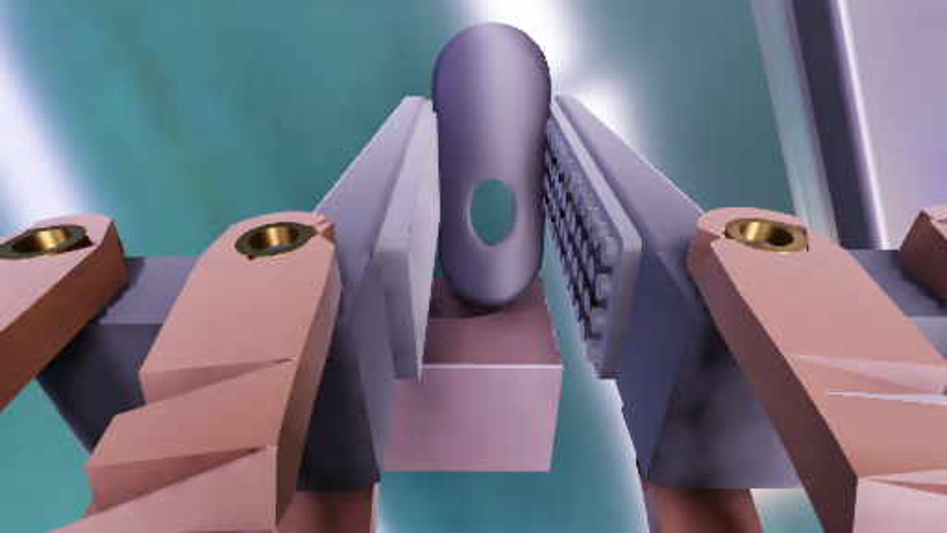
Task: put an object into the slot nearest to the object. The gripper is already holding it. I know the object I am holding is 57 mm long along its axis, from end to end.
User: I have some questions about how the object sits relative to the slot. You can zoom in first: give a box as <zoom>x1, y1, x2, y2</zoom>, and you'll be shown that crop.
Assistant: <zoom>270, 10, 720, 460</zoom>
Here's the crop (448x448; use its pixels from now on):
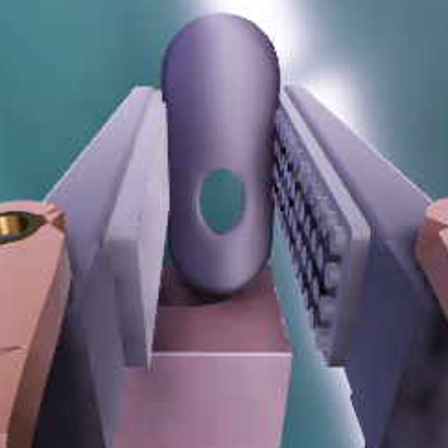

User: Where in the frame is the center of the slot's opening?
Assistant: (182,296)

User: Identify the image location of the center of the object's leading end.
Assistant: (220,290)

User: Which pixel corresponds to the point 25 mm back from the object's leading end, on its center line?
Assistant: (220,181)

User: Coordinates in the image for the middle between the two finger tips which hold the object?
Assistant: (219,138)

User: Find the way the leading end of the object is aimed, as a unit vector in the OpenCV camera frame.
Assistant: [0.01, 0.94, 0.34]

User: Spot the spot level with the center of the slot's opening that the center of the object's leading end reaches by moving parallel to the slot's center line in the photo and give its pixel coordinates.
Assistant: (219,309)

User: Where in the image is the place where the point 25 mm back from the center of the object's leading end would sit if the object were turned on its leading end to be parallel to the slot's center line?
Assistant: (223,188)

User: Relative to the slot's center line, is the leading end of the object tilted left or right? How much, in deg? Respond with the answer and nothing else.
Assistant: Right, 1.2 deg

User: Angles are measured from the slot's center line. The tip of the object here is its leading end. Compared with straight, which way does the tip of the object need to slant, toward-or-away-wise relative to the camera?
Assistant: Away from the camera

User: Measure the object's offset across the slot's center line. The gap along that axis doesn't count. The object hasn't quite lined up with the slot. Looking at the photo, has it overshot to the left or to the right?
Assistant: It has overshot to the right.

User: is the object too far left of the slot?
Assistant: no

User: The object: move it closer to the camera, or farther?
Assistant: Farther
